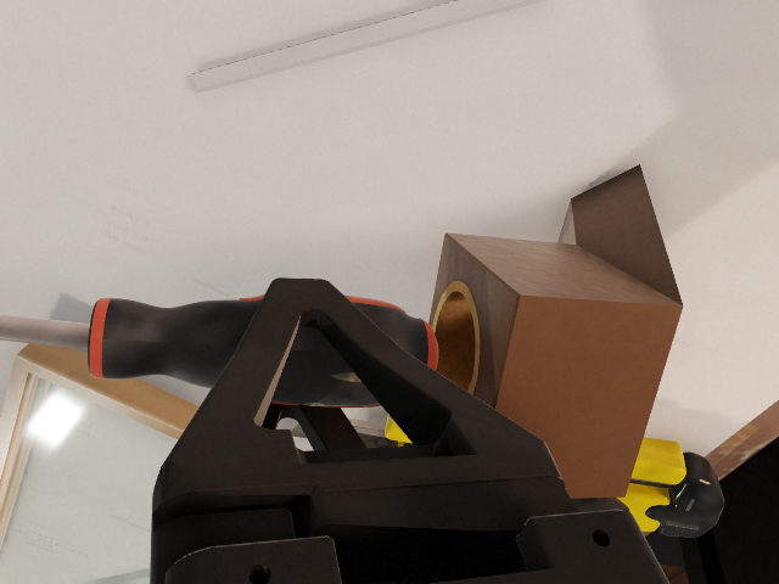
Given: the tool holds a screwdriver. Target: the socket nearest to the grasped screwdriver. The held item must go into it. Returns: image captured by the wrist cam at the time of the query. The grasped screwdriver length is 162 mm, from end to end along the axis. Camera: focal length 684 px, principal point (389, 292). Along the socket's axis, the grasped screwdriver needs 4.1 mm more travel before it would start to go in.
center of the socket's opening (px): (452, 349)
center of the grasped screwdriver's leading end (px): (434, 357)
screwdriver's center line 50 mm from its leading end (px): (246, 342)
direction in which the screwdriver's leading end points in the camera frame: [0.96, 0.10, 0.25]
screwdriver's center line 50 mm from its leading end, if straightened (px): (246, 349)
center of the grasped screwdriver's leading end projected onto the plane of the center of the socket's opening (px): (448, 357)
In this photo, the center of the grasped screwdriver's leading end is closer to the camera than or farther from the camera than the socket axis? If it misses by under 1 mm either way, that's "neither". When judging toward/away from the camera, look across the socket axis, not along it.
farther
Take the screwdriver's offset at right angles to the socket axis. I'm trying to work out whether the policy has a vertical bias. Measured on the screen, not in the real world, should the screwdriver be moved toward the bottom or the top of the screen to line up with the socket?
Top
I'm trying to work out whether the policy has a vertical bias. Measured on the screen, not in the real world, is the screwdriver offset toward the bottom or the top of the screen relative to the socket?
Bottom
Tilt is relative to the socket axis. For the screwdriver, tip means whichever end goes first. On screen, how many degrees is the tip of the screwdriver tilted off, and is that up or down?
2.0°, down
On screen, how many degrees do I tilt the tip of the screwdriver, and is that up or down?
2.0°, up
